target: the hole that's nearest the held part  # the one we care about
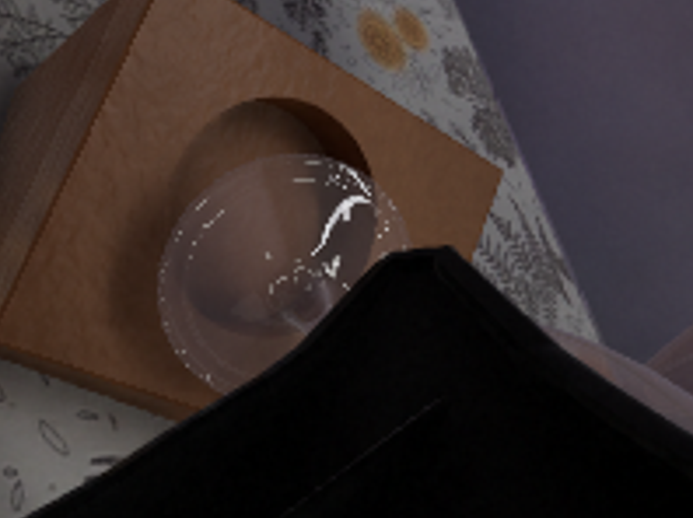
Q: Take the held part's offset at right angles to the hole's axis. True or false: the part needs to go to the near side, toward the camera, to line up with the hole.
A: False

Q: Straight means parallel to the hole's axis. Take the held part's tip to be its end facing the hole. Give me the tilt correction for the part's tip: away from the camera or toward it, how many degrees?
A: Toward the camera, 12°

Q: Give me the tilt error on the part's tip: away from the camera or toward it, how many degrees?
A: Away from the camera, 12°

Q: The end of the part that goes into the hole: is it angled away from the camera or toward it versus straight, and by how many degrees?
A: Away from the camera, 12°

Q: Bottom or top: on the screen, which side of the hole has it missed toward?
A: bottom

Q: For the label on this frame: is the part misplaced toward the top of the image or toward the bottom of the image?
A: Bottom

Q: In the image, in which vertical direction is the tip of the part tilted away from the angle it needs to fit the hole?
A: Up

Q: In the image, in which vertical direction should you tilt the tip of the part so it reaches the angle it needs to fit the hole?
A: Down

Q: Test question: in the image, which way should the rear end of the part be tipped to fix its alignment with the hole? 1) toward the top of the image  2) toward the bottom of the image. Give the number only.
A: 1
